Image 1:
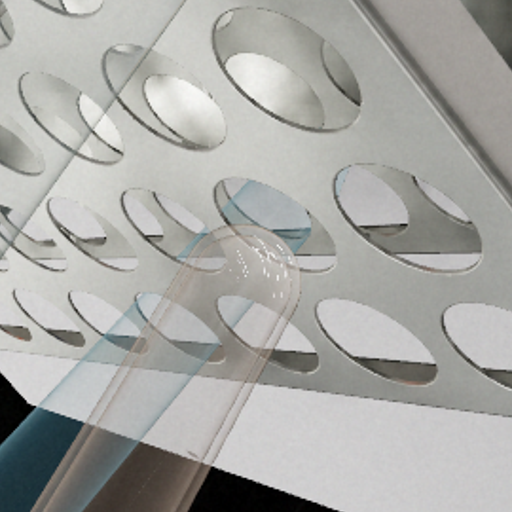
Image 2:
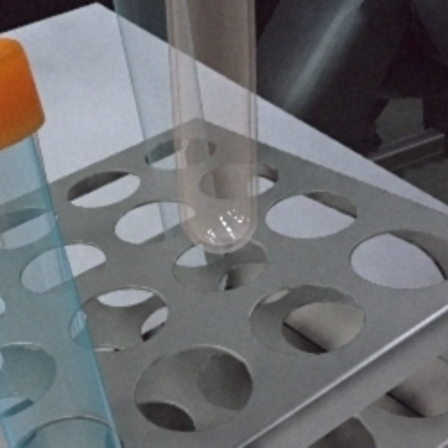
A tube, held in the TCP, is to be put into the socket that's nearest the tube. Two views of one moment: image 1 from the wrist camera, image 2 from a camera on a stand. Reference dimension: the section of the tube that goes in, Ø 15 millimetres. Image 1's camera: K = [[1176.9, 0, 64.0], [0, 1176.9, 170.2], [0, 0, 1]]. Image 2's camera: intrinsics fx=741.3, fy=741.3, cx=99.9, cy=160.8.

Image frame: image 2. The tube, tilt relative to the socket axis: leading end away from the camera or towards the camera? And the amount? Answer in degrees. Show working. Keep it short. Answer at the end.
Leading end at [219, 249]
30 mm back along its center line: [213, 99]
If it were straight, that would be at [196, 107]
The difference has a component of 6.0 px away from the camera
At about 2.12 px/mm, that's 6.0 / 2.12 = 2.8 mm
Its rear end leans asin(2.8 / 30) = 5° that way, so its leading end points towards the camera
Answer: towards, 5 degrees
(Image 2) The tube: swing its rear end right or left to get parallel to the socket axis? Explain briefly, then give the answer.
Leading end at [219, 249]
30 mm back along its center line: [213, 99]
If it were straight, that would be at [196, 107]
The difference has a component of 19.0 px right
At about 5.71 px/mm, that's 19.0 / 5.71 = 3.3 mm
Its rear end leans asin(3.3 / 30) = 6° that way, so its leading end points left
Answer: left
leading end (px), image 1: [265, 240]
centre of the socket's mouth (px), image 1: [273, 226]
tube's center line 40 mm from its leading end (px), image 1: [119, 494]
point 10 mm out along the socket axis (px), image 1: [235, 283]
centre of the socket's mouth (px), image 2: [220, 262]
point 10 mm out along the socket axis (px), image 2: [212, 218]
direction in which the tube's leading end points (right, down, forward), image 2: [0.09, 0.93, 0.35]
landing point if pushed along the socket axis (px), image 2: [221, 260]
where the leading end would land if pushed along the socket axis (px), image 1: [276, 225]
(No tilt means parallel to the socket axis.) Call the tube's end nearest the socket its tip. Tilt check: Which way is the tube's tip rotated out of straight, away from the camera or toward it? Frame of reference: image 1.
The tip is rotated 8° away from the camera.
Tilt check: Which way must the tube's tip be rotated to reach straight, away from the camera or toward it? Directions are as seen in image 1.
The tip must be rotated 8° toward the camera.
